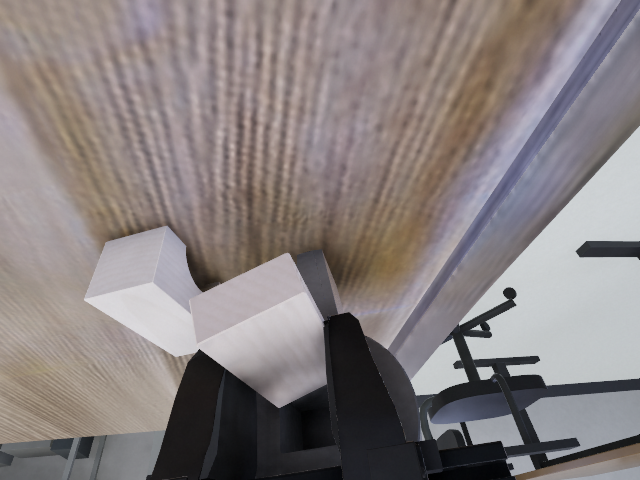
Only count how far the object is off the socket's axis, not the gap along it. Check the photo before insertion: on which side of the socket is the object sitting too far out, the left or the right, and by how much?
The left, 6.4 mm

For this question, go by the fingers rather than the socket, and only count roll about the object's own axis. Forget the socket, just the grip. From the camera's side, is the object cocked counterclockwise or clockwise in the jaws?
counterclockwise

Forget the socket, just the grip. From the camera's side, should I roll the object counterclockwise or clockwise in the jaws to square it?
clockwise

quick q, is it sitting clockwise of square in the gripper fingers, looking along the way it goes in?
no

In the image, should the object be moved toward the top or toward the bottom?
Bottom

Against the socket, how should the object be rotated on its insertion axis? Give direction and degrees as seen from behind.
Clockwise 16°

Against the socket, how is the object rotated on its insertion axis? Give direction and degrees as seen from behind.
Anticlockwise 16°
